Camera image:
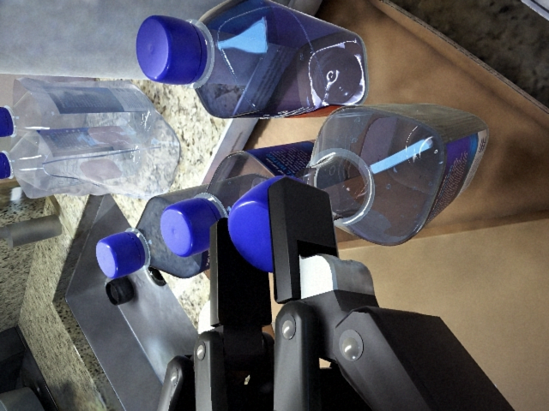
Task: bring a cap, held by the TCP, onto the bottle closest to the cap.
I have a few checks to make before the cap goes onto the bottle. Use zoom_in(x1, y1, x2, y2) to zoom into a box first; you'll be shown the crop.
zoom_in(200, 130, 350, 280)
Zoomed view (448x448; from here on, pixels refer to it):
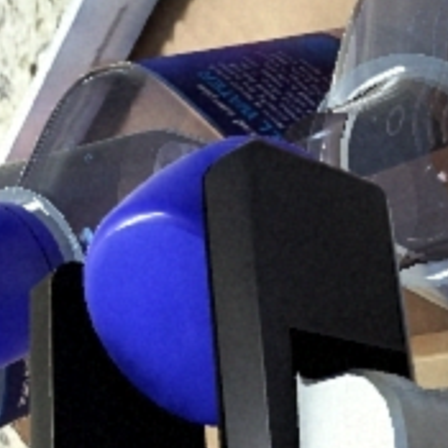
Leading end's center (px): (275, 240)
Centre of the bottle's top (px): (336, 200)
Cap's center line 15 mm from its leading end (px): (210, 296)
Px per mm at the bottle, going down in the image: 7.9
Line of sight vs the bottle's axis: 35 degrees
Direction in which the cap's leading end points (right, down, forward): [0.53, -0.42, 0.74]

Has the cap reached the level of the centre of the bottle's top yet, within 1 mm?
No
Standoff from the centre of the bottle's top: 7 mm
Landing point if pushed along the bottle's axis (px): (307, 227)
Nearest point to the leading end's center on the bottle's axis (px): (305, 212)
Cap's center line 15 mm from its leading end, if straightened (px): (200, 271)

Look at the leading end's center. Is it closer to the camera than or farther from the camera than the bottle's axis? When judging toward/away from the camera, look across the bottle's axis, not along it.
Farther

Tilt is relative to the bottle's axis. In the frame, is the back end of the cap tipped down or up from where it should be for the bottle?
down

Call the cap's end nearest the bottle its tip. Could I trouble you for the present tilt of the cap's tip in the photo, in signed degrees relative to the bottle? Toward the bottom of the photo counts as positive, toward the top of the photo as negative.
-12°
